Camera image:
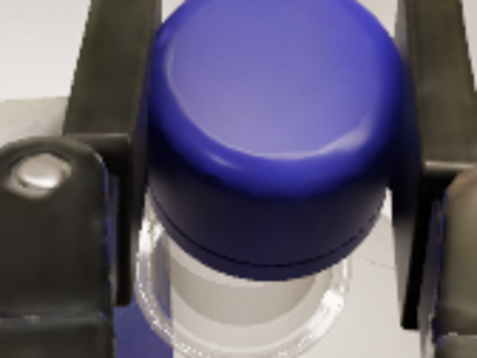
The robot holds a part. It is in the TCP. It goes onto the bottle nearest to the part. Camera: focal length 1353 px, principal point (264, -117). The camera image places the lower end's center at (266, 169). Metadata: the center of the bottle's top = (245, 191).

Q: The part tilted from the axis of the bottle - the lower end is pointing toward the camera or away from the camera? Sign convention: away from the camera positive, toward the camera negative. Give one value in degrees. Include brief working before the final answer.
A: If it were straight, the part would be seen about 28° from end-on
It's seen about 31° from end-on
Its top leans 31 - 28 = 3° away from the camera, so its lower end points toward the camera
=> -3
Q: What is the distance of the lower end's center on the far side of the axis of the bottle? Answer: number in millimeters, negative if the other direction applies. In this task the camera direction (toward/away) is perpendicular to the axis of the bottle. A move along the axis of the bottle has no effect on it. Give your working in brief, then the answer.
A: Lower end at (266, 169), bottle at (245, 191)
Gap along the axis ≈ 6.6 mm
Pushed straight on, it lands at (264, 194)
Its miss has a component of 1.9 px toward the camera
Scale that way ≈ 7.23 px/mm
Offset = 1.9 / 7.23 = 0.3 mm
=> -0.3
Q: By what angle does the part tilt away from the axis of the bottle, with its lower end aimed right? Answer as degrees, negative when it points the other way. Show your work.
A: Lower end at (266, 169)
20 mm back along its center line: (275, 76)
If it were straight, that would be at (271, 85)
The difference has a component of 2.9 px right
At about 8.92 px/mm, that's 2.9 / 8.92 = 0.3 mm
Its top leans asin(0.3 / 20) = 1° that way, so its lower end points left
=> -1
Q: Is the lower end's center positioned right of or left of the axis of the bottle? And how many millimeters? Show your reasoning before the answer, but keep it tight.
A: Lower end at (266, 169), bottle at (245, 191)
Gap along the axis ≈ 6.6 mm
Pushed straight on, it lands at (264, 194)
Its miss has a component of 19.2 px right
Scale that way ≈ 7.87 px/mm
Offset = 19.2 / 7.87 = 2.4 mm
=> right, 2.4 mm
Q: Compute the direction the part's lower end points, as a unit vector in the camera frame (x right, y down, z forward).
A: [-0.05, 0.68, 0.73]
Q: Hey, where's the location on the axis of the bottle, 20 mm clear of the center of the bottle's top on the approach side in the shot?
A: (249, 111)
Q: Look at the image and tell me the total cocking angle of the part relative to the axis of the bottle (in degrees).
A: 3 degrees
